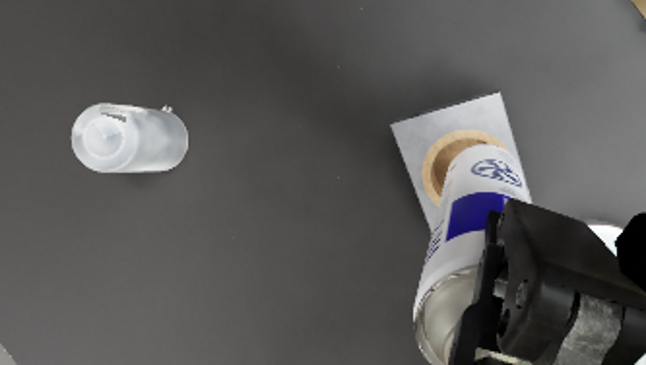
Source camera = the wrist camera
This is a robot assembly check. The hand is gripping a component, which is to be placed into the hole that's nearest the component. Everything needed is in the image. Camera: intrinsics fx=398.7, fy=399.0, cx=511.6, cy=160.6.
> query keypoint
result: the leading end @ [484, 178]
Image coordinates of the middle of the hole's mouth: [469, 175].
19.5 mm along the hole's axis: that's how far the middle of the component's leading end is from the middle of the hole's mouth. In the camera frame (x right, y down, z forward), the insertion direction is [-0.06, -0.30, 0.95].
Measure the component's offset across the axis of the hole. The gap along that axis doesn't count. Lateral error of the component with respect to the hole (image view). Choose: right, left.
Right
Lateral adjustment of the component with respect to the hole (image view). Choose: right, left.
Left
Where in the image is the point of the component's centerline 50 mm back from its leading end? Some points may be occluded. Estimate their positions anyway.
[485, 205]
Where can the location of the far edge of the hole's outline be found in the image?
[466, 210]
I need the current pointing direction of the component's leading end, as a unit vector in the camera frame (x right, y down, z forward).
[-0.07, -0.32, 0.95]
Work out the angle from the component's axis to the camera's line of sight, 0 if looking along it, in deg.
21.1°
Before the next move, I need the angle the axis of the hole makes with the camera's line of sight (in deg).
19.4°
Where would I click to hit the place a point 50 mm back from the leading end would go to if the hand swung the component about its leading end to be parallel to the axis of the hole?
[484, 203]
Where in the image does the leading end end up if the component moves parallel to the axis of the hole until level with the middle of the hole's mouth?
[485, 171]
